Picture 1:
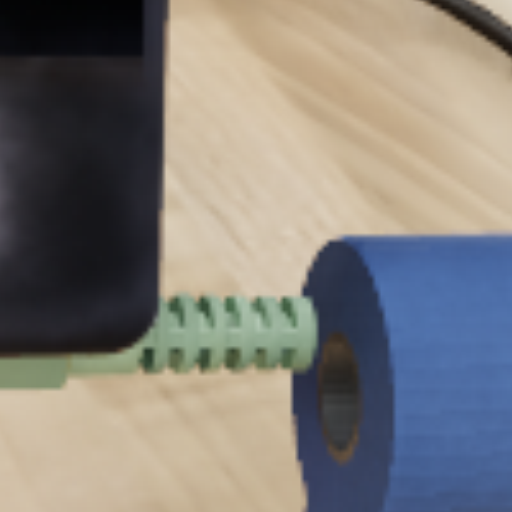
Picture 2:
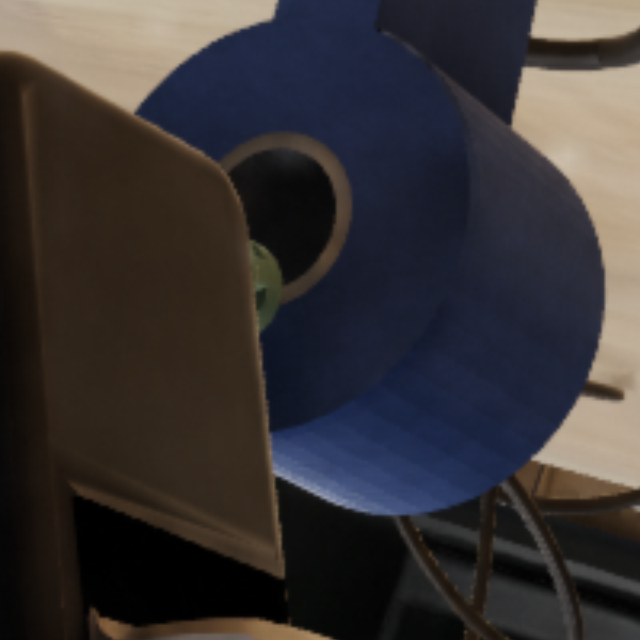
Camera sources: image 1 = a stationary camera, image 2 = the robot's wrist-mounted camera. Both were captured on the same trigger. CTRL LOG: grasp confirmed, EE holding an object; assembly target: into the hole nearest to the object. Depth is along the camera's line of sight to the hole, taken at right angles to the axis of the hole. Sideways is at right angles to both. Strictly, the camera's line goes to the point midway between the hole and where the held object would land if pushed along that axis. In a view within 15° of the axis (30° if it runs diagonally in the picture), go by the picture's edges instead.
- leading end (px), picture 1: (304, 333)
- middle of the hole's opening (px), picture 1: (339, 397)
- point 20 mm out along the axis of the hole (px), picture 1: (85, 408)
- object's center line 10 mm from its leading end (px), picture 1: (178, 333)
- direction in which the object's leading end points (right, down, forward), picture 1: [0.95, -0.02, 0.30]
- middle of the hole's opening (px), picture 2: (268, 219)
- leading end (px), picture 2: (237, 292)
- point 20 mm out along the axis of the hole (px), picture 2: (74, 93)
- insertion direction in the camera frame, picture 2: [0.53, 0.37, 0.77]
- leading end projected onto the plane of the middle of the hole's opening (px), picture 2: (265, 309)
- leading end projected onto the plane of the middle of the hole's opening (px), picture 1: (343, 332)

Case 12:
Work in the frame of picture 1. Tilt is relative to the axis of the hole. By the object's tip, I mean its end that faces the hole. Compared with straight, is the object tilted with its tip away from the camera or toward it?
It's tilted with its tip away from the camera.

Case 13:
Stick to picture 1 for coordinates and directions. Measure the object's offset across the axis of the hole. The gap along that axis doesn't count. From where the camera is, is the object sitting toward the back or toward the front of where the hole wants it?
front

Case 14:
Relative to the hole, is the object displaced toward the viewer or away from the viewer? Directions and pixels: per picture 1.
Toward the viewer

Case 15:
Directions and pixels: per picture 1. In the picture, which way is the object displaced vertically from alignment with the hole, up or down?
Up

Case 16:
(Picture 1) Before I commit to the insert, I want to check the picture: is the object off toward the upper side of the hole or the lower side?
It's off toward the upper side in the picture.

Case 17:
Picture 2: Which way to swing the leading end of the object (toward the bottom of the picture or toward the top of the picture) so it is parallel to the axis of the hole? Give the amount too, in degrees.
3 deg down
